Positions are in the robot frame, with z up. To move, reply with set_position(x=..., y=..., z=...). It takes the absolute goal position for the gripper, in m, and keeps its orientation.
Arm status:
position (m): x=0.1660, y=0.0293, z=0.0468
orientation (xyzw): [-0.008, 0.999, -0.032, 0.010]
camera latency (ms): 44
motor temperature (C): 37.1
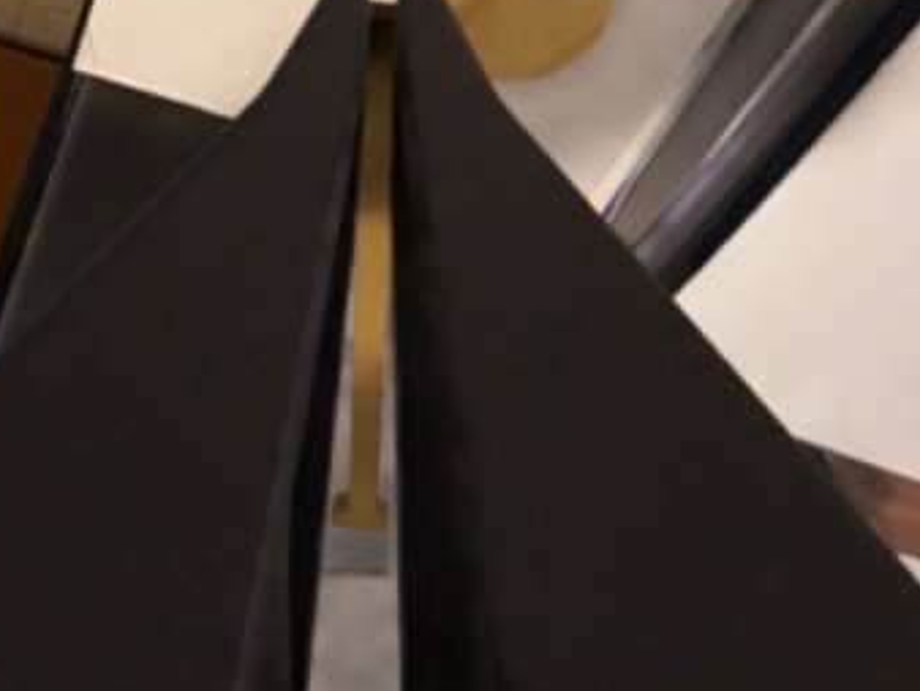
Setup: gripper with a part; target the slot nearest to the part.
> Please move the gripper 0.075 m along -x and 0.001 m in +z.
set_position(x=0.0910, y=0.0293, z=0.0478)
